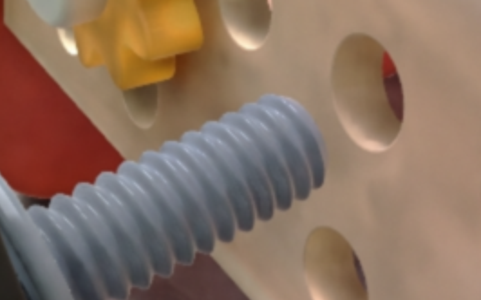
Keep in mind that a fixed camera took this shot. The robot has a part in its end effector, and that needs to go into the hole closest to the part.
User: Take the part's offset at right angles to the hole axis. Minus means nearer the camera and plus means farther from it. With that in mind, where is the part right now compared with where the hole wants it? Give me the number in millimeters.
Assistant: +5.4 mm
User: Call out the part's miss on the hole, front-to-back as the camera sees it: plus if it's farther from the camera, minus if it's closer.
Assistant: +5.4 mm
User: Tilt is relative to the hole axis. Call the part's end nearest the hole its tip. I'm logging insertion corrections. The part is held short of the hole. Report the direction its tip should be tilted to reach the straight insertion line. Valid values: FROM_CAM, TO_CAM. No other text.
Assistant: FROM_CAM
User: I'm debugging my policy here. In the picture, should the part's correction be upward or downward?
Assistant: Upward
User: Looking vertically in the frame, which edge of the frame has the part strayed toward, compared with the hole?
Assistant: The bottom edge
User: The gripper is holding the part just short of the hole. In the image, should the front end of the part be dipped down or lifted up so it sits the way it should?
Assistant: down
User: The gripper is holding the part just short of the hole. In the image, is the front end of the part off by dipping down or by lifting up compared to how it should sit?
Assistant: up
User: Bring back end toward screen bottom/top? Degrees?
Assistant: Toward screen top, 13°
